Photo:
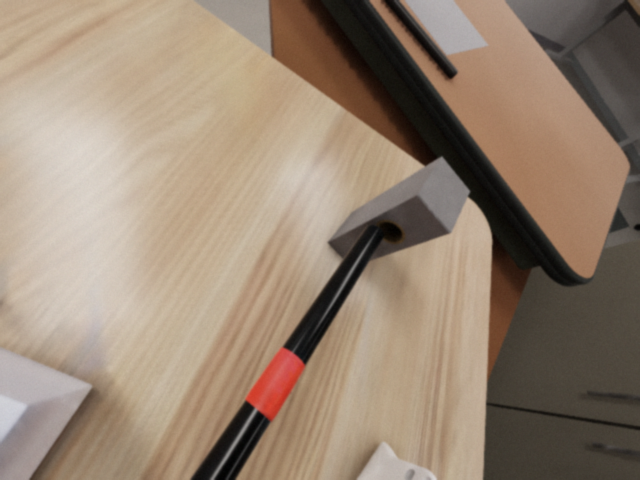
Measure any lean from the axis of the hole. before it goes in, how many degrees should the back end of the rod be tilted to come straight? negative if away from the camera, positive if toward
-3°

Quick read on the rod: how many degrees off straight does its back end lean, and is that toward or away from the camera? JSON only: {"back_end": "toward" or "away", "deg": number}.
{"back_end": "toward", "deg": 3}

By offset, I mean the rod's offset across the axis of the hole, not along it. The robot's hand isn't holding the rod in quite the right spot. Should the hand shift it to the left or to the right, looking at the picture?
It should shift it to the right.
